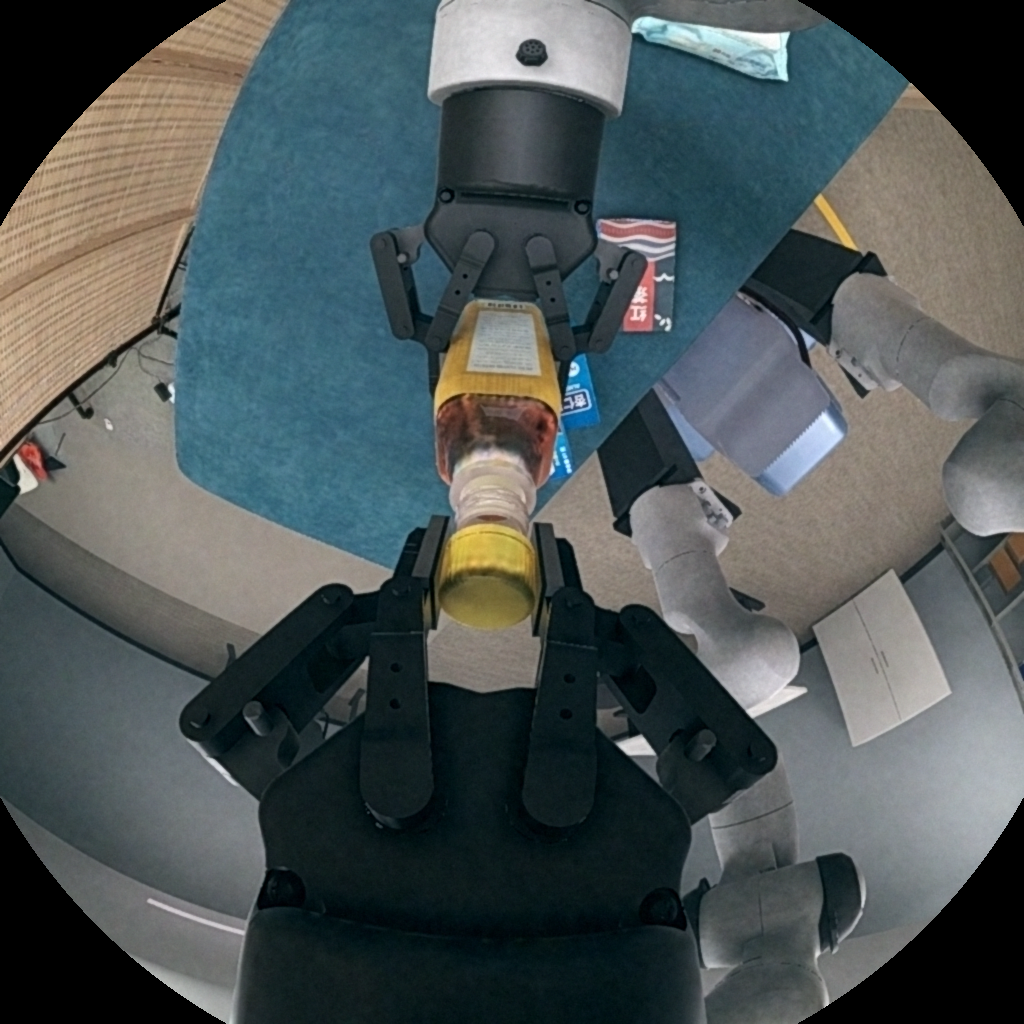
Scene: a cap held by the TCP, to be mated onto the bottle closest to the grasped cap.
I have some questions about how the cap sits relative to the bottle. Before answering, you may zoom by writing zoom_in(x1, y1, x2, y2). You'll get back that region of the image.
zoom_in(390, 480, 570, 660)
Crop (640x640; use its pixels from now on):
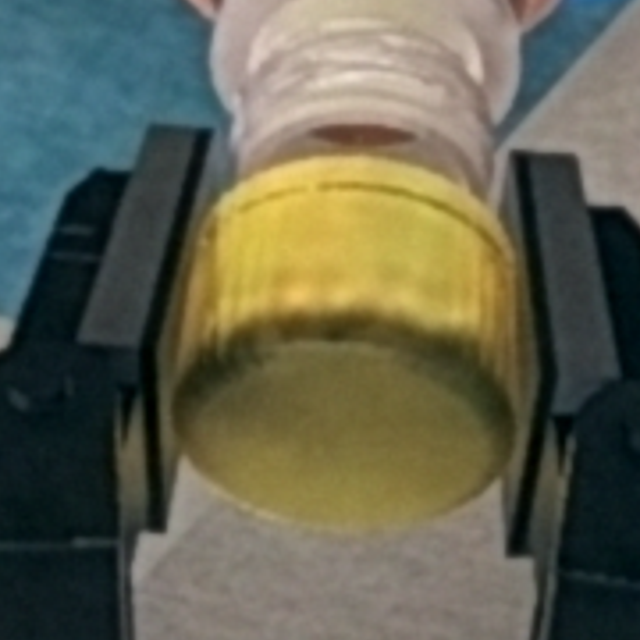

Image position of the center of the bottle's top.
(359, 200)

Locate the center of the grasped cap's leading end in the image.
(354, 266)

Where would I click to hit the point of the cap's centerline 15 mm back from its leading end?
(346, 391)

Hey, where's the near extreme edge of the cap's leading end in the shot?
(359, 151)

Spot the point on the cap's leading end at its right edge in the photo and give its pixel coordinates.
(514, 275)

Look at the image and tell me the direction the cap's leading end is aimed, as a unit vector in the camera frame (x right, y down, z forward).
[0.01, -0.67, 0.74]

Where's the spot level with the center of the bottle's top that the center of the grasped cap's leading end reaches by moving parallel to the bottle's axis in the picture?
(356, 213)

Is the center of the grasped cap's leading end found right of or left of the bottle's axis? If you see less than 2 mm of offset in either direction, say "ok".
ok

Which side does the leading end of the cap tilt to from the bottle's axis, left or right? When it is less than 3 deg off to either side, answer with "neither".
neither

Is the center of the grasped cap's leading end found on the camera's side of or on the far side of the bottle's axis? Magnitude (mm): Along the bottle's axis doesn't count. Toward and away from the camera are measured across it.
2.0 mm to the far side

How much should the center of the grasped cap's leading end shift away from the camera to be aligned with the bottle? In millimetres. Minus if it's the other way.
-2.0
